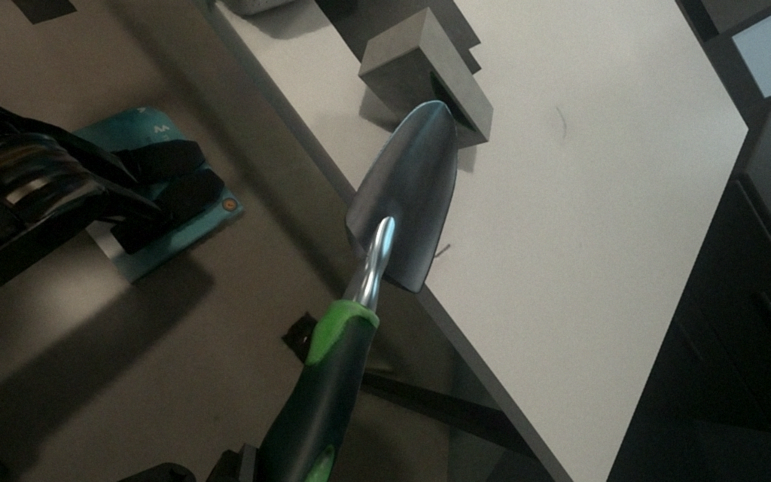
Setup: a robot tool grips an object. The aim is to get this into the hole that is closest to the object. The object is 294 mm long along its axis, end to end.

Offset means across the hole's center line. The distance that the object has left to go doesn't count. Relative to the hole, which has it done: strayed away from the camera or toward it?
away
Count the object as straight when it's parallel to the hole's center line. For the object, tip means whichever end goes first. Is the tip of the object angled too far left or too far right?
Too far right
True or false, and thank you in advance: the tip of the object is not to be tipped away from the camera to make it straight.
True
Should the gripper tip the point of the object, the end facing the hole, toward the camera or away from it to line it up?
Toward the camera
